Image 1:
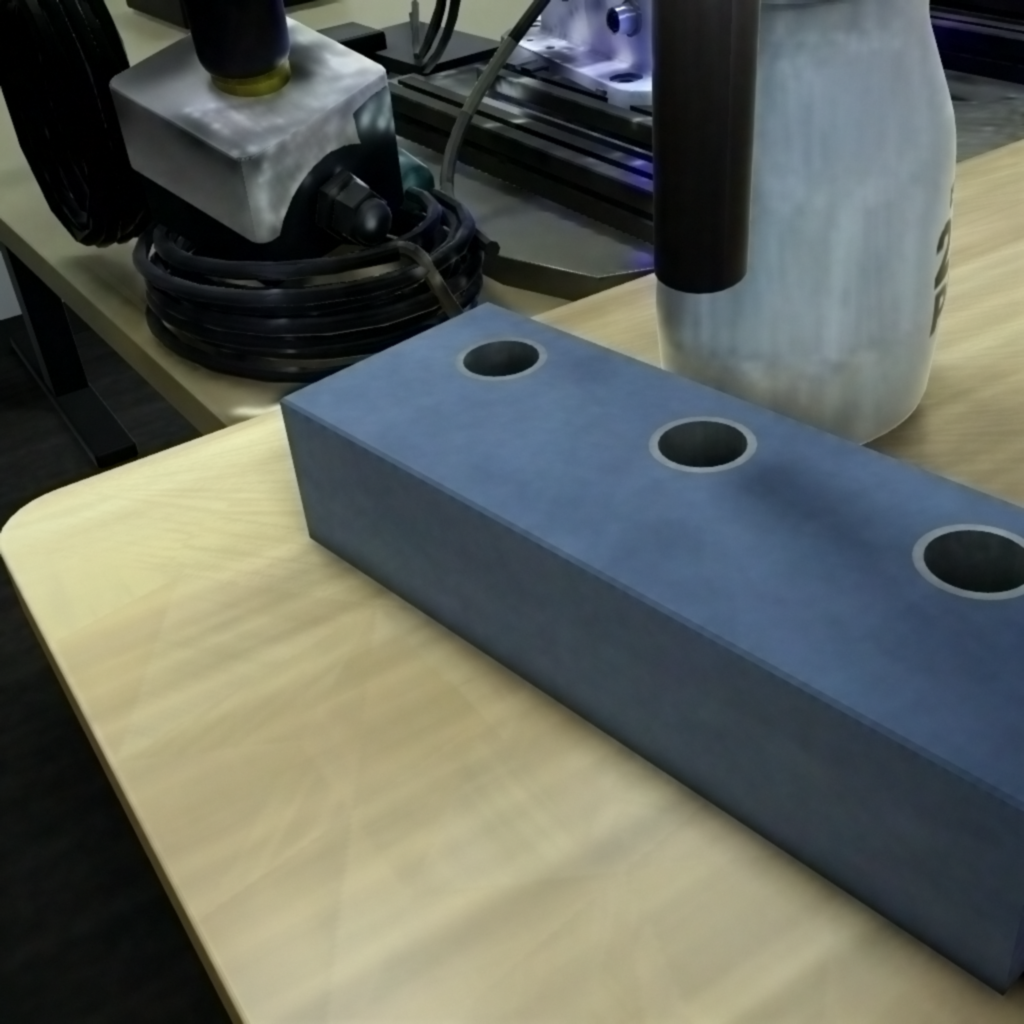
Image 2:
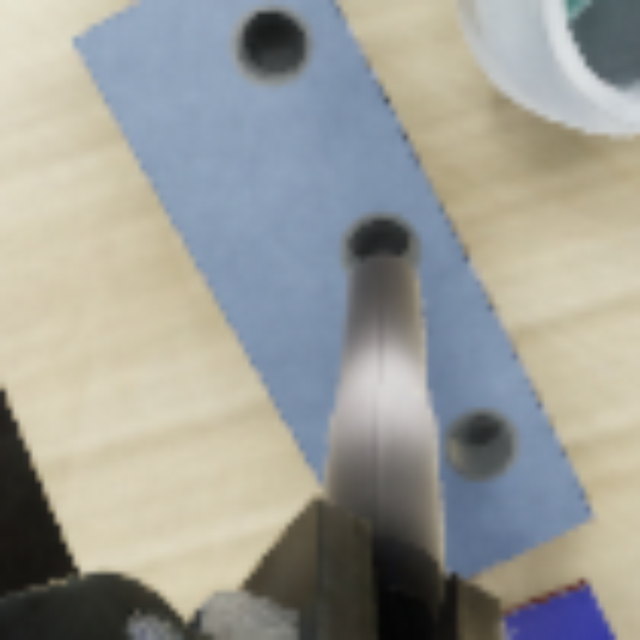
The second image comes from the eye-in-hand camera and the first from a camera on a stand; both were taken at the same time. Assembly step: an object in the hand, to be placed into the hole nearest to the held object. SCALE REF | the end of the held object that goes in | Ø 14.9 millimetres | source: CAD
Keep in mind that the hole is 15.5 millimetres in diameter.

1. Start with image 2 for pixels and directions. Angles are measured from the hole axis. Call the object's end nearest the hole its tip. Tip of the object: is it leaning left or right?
Right.
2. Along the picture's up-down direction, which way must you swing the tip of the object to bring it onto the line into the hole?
Downward
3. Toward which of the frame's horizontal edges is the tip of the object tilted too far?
Toward the top edge
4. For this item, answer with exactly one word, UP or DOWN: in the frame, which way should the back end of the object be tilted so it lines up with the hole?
UP
